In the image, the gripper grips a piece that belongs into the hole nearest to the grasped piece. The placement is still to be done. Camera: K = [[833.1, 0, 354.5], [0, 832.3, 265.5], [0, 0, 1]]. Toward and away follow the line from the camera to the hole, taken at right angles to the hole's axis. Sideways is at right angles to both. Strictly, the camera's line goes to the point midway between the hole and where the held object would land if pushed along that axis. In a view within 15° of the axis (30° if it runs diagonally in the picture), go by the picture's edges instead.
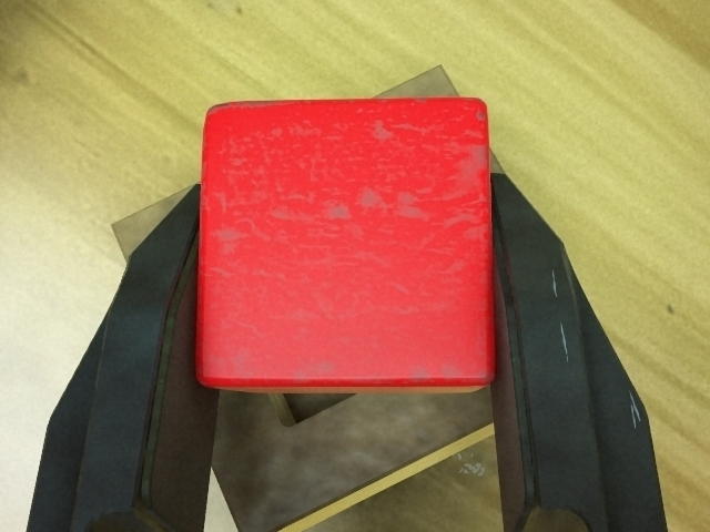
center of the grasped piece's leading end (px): (360, 282)

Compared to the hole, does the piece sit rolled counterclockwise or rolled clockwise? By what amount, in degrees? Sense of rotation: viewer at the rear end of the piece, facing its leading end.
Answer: clockwise, 26 degrees

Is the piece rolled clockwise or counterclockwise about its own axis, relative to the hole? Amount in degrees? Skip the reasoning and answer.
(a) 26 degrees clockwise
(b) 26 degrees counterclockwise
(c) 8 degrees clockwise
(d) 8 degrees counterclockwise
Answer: a

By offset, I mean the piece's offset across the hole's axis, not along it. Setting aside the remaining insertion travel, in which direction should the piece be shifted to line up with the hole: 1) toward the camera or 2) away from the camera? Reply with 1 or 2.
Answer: 2

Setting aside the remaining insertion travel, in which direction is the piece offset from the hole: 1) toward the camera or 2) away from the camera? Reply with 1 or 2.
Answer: 1
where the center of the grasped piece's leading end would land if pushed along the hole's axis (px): (363, 290)
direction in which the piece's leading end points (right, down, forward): [0.07, 0.17, 0.98]
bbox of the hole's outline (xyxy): [198, 147, 485, 430]
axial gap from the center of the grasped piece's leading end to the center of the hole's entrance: 6.6 mm
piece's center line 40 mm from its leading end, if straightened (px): (334, 207)
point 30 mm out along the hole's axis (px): (314, 234)
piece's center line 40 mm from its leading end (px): (343, 236)
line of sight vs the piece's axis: 9 degrees
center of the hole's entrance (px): (337, 283)

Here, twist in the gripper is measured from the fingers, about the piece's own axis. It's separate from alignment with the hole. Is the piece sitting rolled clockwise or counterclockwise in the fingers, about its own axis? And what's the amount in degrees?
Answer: clockwise, 1 degree

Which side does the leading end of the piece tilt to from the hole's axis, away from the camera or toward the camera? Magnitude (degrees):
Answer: away, 6 degrees
